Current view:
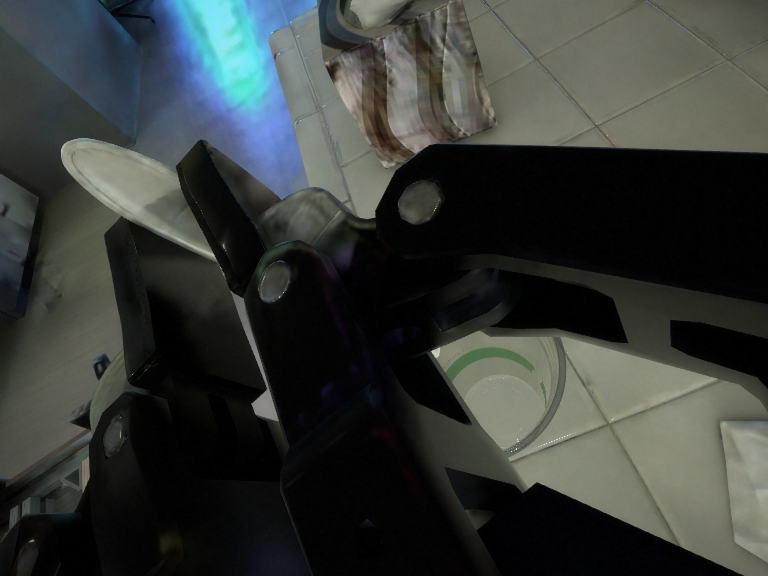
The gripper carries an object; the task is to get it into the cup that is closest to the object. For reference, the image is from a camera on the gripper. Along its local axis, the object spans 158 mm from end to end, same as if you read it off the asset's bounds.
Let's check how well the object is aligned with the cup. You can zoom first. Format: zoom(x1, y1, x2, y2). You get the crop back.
zoom(300, 236, 640, 576)
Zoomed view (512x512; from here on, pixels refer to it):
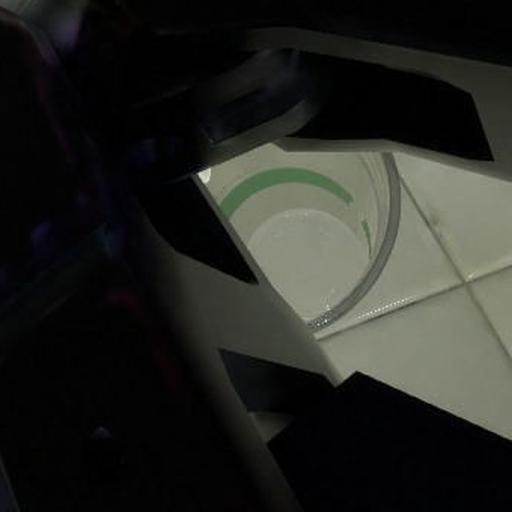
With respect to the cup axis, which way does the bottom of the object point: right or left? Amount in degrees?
Can't tell exactly from this view: somewhere between 21° left and 8° right. I'd look again from closer, or from another side.
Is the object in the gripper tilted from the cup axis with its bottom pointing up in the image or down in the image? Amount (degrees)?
Hard to tell from this view: somewhere between 11° up and 17° down. I'd look again from closer, or from another side.
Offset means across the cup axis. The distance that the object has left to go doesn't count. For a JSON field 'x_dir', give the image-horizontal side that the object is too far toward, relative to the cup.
left
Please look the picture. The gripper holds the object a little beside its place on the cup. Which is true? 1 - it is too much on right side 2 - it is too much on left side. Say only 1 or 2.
2
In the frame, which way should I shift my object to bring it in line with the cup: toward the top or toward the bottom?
top
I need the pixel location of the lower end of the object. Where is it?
(203,183)
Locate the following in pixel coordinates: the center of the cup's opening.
(246,193)
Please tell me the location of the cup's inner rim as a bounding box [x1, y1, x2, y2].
[120, 72, 389, 336]
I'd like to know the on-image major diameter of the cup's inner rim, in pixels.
274 px
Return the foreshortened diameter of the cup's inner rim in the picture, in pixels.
259 px
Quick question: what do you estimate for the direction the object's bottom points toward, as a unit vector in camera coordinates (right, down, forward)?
[0.44, 0.33, 0.84]
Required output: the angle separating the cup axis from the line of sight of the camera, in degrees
23°
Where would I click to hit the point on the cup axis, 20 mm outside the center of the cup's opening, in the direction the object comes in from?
(230,172)
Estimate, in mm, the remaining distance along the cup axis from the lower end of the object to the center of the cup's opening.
35 mm
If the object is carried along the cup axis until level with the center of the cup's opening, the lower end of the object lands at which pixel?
(234,218)
